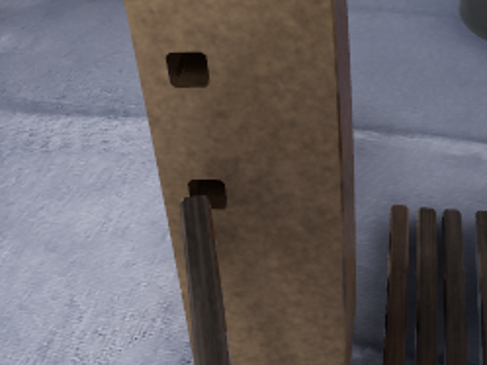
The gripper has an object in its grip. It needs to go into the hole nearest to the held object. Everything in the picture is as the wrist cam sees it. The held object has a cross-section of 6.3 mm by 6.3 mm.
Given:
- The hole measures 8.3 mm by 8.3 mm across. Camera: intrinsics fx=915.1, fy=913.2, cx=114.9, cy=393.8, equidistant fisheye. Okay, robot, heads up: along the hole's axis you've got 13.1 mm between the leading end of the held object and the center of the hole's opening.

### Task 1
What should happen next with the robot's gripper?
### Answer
Swing the object's tail end 18° to the left and 10° toward the viewer, pivoting on its leading end. Shift the object 2.2 mm to the right and 7.9 mm away from the viewer. Then guide it straight in.
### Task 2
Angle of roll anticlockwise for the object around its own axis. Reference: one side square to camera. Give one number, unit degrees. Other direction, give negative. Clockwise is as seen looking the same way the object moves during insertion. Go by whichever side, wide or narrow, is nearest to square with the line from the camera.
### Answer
3
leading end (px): [194, 201]
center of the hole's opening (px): [207, 194]
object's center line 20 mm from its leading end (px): [204, 281]
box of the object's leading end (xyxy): [179, 190, 210, 211]
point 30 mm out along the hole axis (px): [182, 285]
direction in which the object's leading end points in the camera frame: [-0.04, -0.89, 0.45]
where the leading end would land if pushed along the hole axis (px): [205, 164]
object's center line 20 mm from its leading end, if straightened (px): [176, 265]
